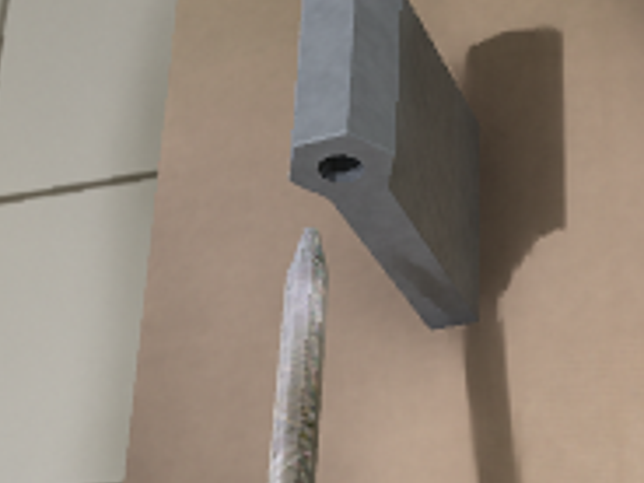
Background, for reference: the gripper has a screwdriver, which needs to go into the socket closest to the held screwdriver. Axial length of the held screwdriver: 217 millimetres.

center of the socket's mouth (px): (340, 169)
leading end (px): (311, 231)
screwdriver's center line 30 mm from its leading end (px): (298, 410)
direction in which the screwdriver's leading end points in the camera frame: [0.06, -0.77, 0.64]
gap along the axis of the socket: 0.0073 m
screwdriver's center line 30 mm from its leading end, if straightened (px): (297, 432)
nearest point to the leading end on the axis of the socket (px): (338, 214)
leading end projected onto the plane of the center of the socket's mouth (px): (314, 186)
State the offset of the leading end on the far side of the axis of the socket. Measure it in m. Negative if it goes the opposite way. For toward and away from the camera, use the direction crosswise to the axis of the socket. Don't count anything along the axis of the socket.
0.0041
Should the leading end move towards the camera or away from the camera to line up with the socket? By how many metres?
towards, 0.0041 m
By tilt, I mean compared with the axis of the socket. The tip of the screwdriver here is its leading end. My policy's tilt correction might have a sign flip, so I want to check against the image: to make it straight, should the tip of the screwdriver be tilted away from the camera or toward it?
The tip should be tilted toward the camera.
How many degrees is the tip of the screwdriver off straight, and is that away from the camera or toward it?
9°, away from the camera
